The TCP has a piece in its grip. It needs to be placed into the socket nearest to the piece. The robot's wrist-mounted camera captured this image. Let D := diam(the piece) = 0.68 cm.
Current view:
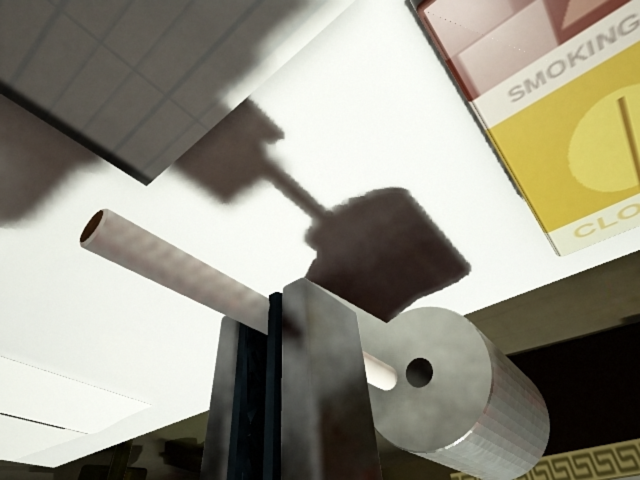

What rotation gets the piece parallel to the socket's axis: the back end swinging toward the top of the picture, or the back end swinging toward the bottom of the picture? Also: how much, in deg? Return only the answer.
Up, 1 degree
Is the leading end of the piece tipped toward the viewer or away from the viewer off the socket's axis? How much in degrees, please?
Away, 2 degrees
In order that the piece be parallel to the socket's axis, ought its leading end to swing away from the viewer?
No
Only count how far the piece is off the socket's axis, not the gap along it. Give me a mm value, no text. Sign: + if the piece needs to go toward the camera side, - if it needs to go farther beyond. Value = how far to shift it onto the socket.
5
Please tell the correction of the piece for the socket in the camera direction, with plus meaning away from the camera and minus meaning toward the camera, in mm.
-5 mm
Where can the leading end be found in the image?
(387, 378)
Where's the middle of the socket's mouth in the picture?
(419, 372)
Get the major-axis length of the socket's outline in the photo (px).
30 px
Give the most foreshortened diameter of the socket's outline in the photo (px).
27 px
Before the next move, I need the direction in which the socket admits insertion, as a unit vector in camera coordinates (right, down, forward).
[0.62, 0.50, 0.60]
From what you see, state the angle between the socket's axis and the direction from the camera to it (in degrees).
31 degrees
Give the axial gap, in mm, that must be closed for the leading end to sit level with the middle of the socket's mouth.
6 mm
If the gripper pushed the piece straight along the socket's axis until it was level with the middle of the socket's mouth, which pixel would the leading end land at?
(397, 384)
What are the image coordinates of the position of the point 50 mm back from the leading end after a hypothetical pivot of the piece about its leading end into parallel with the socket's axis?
(266, 309)
